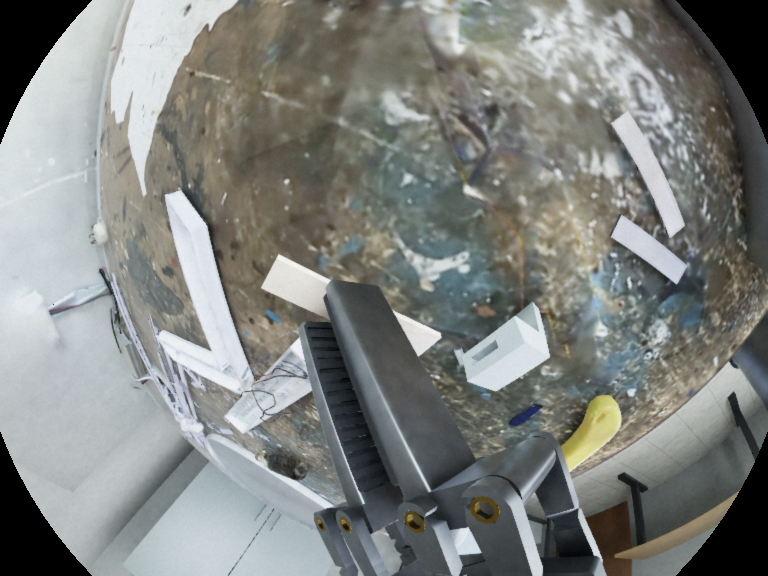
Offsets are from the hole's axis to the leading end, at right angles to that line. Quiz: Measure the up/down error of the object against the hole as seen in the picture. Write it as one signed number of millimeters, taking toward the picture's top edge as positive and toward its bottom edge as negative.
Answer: -7.1 mm
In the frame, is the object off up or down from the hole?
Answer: down
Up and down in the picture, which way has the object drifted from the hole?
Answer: Down
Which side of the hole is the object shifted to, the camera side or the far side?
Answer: The far side, 2.0 mm.
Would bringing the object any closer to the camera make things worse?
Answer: No
